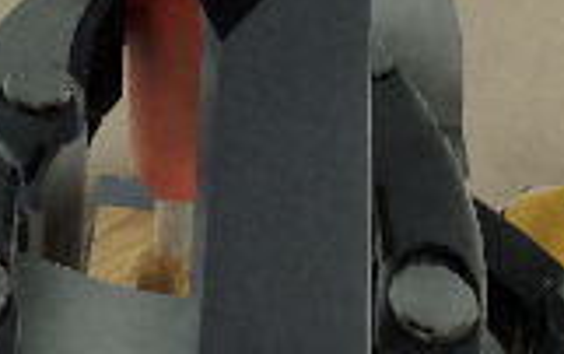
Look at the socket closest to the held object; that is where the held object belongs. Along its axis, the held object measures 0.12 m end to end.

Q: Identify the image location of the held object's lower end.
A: (175, 236)
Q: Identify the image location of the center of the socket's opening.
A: (154, 277)
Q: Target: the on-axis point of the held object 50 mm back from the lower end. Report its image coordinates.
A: (180, 130)
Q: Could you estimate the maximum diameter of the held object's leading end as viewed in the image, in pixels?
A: 43 px
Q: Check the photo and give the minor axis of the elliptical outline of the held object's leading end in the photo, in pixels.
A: 40 px
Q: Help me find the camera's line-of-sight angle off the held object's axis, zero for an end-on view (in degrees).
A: 20°
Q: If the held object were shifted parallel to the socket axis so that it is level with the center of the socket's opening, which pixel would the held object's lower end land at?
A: (174, 290)
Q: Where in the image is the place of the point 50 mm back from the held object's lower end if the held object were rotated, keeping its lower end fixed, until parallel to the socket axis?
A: (179, 106)
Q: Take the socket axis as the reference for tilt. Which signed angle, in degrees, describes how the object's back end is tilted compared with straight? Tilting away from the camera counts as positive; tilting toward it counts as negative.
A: -5°
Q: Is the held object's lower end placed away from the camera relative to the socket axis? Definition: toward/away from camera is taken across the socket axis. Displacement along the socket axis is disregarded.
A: no
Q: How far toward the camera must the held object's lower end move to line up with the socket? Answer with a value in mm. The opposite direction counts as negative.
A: -2.8
